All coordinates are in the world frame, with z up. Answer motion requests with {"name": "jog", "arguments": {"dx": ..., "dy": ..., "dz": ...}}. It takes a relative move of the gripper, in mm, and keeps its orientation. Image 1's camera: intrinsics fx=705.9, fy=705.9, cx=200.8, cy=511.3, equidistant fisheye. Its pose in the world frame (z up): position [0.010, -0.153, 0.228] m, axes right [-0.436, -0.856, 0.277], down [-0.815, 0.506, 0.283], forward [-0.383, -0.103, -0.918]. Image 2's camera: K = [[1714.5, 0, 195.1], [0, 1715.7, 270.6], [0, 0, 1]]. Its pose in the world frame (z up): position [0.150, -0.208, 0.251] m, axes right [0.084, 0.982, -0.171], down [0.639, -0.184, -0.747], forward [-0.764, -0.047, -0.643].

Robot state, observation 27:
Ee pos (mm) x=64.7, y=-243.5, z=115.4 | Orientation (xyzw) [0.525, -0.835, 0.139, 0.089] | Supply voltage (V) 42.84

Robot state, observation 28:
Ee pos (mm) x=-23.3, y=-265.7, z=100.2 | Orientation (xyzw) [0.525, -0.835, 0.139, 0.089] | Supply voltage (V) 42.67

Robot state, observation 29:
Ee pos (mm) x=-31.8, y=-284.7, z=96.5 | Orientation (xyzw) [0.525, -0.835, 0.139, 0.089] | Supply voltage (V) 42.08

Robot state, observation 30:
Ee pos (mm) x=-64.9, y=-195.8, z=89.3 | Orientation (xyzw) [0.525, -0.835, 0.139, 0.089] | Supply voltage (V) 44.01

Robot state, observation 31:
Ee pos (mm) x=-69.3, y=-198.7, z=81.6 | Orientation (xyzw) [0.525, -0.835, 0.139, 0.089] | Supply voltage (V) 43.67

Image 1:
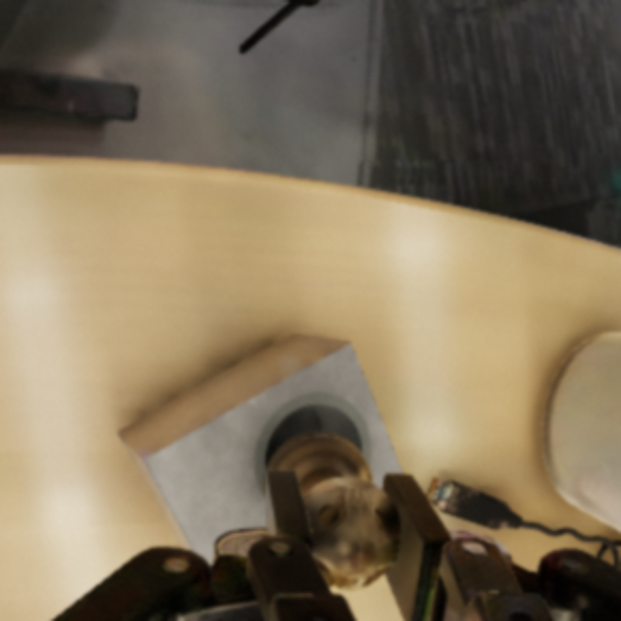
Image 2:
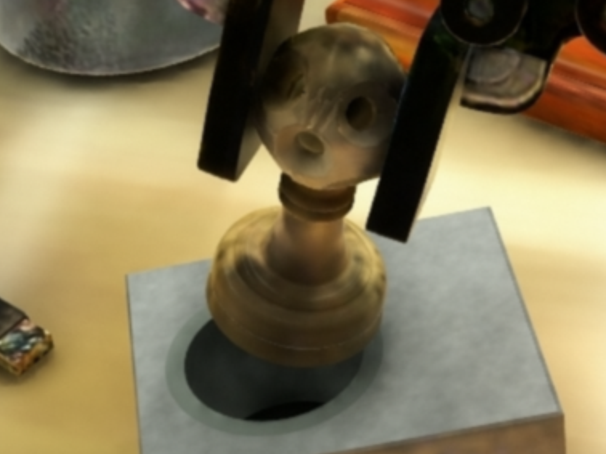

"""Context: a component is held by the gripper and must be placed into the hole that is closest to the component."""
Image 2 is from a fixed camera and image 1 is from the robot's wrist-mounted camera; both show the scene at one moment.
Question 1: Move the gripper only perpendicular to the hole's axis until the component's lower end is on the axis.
{"name": "jog", "arguments": {"dx": 3.8, "dy": -5.5, "dz": 0.0}}
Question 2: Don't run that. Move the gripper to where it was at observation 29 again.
{"name": "jog", "arguments": {"dx": 37.5, "dy": -86.0, "dz": 14.9}}
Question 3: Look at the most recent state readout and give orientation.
[0.525, -0.835, 0.139, 0.089]
